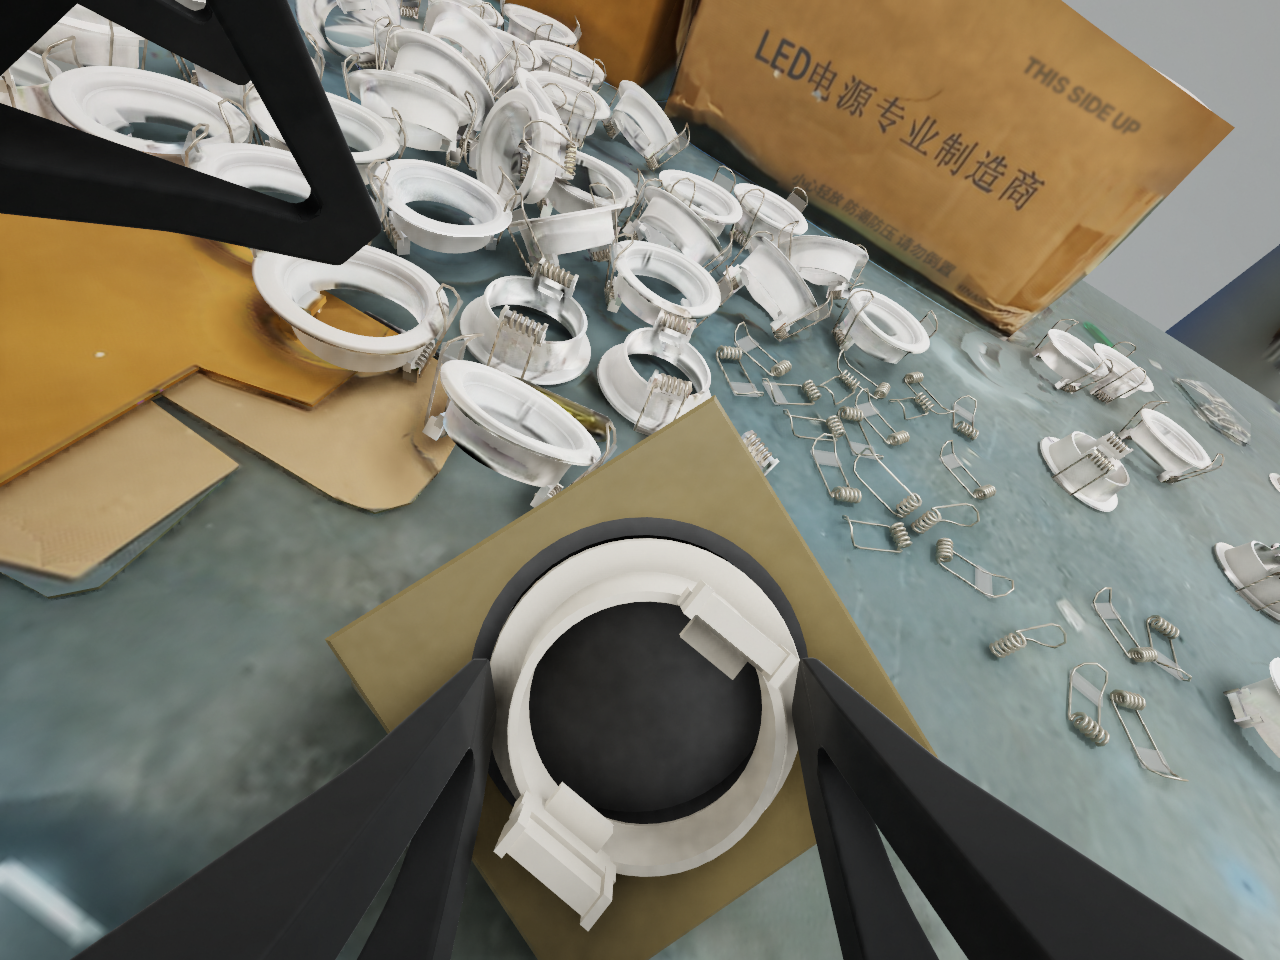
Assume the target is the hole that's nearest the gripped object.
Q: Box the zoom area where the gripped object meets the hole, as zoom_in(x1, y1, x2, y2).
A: zoom_in(390, 340, 1010, 960)
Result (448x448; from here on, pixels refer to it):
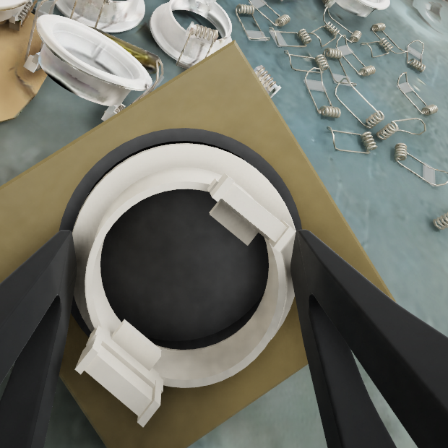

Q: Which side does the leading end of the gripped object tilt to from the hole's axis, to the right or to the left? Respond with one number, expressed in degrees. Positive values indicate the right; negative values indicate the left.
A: 3

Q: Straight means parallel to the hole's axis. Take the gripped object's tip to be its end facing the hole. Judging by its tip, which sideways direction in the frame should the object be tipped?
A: Left

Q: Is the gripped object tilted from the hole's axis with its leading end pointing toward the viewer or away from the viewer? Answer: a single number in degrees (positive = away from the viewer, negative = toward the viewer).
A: 5

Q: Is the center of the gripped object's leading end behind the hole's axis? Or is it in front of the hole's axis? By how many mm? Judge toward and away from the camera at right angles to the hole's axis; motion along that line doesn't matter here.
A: In front, 0.1 mm

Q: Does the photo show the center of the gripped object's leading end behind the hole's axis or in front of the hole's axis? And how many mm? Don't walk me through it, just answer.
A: In front, 0.1 mm
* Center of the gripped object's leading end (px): (184, 258)
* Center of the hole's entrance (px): (182, 251)
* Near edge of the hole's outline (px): (159, 143)
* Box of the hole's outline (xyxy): [70, 141, 291, 362]
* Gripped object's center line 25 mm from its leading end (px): (186, 295)
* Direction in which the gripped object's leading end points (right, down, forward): [-0.01, 0.06, 1.00]
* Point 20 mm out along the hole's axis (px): (189, 283)
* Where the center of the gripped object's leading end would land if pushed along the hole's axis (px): (183, 251)
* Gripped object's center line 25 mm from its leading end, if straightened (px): (194, 303)
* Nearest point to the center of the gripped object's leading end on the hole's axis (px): (184, 258)
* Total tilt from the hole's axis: 5°
